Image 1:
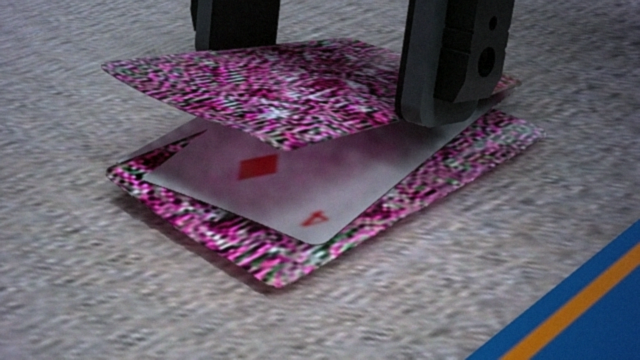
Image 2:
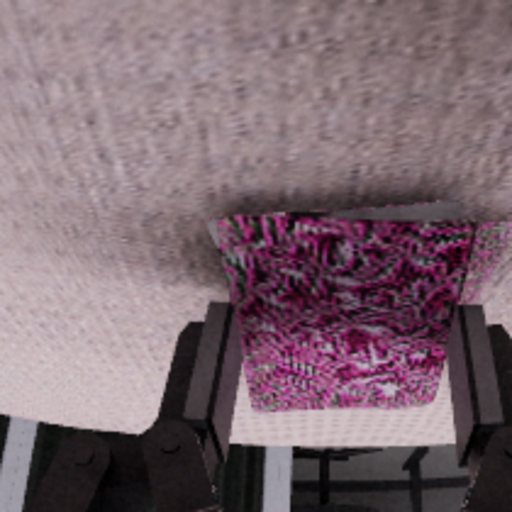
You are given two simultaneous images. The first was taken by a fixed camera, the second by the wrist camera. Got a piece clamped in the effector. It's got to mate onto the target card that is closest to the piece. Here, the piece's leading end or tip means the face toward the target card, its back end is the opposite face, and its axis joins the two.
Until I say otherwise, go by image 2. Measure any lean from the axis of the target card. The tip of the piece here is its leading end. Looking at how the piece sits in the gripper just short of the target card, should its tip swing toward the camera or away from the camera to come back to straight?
Its tip should swing 12° toward the camera.
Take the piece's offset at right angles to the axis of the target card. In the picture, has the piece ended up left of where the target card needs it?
Yes
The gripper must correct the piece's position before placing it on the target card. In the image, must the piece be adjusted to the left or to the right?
To the right
